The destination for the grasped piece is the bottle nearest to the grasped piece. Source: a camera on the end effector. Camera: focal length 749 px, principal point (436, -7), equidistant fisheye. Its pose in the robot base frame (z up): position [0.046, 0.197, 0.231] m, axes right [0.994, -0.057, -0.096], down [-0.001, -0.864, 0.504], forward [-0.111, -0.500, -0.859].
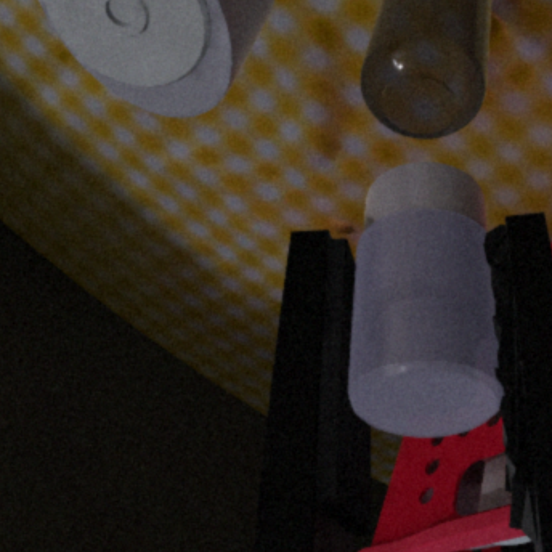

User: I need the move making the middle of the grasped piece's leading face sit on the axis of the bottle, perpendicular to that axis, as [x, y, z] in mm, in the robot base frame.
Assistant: [-5.2, -1.8, 0.0]

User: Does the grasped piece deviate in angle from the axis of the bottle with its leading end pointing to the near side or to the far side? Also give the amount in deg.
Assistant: 2° to the far side

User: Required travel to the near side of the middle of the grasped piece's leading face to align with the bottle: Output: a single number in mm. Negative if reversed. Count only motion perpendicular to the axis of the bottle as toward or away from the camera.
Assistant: -2.7

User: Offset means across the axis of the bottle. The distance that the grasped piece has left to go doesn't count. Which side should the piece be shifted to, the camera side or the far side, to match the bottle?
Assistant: The far side, 2.7 mm.

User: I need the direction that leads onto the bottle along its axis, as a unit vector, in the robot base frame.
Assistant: [0.00, 0.00, -1.00]

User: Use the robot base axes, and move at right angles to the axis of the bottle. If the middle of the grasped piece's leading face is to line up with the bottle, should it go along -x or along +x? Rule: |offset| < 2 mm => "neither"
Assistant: -x

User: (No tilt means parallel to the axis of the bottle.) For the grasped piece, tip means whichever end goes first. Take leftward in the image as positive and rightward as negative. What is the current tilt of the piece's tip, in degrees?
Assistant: 6°

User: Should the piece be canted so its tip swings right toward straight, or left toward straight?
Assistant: Right
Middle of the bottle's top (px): (418, 108)
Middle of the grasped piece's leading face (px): (425, 205)
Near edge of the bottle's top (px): (423, 77)
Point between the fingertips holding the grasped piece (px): (425, 271)
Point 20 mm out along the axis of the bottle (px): (407, 168)
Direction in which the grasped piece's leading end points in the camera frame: [-0.01, -0.49, 0.87]
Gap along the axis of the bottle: 32.2 mm
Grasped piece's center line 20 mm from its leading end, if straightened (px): (413, 285)
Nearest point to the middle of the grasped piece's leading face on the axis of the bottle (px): (399, 210)
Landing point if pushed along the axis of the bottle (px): (440, 103)
